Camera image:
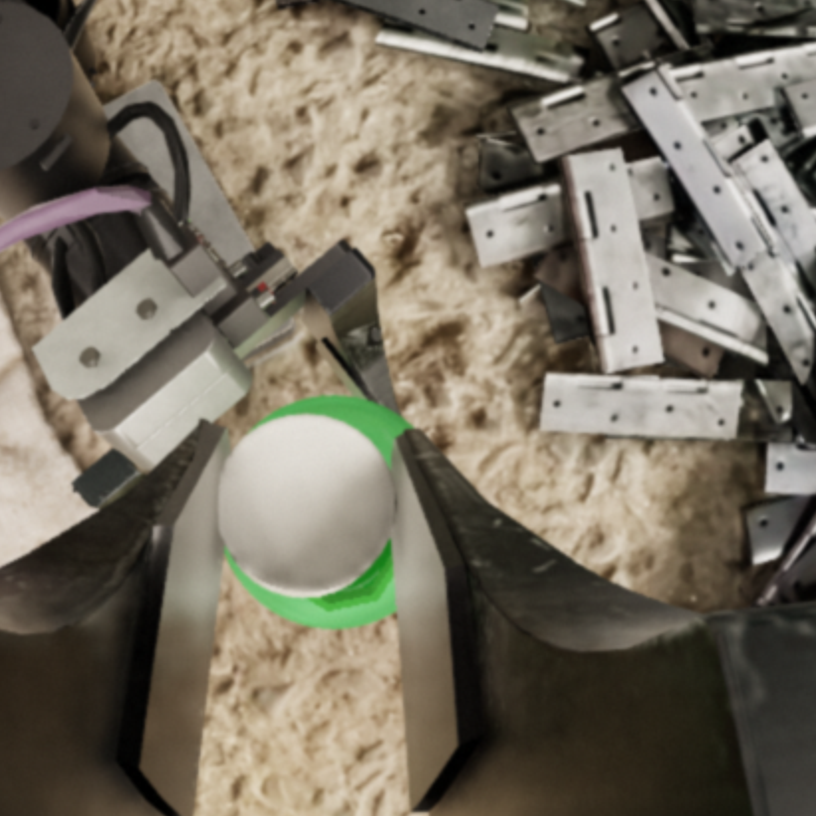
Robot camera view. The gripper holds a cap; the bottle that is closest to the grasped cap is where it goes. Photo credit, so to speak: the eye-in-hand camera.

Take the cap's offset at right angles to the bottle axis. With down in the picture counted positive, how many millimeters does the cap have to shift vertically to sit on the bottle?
6.3 mm

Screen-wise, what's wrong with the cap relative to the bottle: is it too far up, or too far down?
It's too far up on the screen.

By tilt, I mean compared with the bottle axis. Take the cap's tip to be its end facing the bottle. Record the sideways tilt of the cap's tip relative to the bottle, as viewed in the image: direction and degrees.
Left, 3.0°

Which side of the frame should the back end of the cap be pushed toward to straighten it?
Left

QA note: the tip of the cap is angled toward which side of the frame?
Left

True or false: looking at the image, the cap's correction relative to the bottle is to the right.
True

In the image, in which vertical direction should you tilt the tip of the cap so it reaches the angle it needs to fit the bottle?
Up

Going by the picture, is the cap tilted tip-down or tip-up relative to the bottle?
tip-down

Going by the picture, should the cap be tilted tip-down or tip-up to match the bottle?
tip-up
